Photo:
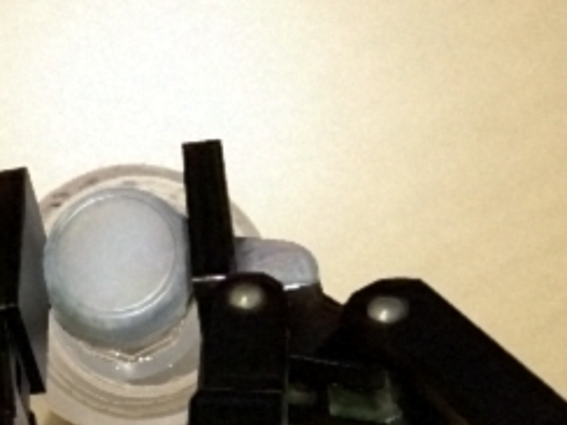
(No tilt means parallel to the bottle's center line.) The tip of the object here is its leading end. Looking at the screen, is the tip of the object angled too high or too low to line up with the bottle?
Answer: Too low
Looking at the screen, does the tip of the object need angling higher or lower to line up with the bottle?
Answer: Higher
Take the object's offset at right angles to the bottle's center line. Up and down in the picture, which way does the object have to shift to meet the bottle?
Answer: Down
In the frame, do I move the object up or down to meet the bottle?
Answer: down
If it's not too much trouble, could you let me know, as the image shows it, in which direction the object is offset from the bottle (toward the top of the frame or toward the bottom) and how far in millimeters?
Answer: Toward the top of the frame, 5.5 mm
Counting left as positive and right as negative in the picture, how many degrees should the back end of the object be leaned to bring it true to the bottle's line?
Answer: -5°
